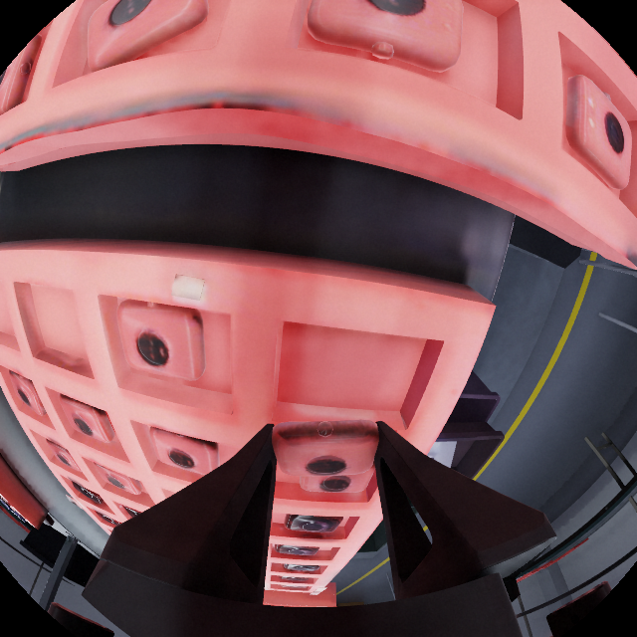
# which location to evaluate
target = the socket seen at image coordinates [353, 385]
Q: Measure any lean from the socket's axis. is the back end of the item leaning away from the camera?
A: yes
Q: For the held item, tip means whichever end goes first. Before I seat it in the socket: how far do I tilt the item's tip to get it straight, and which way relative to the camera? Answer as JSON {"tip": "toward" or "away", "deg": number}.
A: {"tip": "away", "deg": 8.7}
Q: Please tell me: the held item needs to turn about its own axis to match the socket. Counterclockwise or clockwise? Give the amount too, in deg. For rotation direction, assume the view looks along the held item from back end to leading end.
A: clockwise, 9.7°
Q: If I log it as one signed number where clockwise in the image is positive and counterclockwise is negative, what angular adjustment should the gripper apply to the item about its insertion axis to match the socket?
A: 9.7°
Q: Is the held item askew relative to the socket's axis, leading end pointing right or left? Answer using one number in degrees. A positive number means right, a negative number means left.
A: 1.0
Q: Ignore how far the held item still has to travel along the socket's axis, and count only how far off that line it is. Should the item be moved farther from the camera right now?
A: No
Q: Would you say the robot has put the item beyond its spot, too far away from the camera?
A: Yes
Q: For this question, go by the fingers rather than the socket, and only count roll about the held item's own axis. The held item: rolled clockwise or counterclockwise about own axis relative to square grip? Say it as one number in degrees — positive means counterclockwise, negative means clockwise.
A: 0.8
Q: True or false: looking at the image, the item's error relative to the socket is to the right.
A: False
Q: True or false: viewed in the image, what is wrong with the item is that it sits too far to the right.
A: False
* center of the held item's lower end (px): [325, 442]
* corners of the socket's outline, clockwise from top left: [277, 319], [445, 339], [407, 430], [270, 421]
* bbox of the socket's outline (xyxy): [270, 319, 445, 430]
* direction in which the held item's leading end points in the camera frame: [-0.01, -0.54, 0.84]
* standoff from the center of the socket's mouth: 7.5 mm
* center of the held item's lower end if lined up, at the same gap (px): [356, 398]
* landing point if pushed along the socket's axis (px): [324, 430]
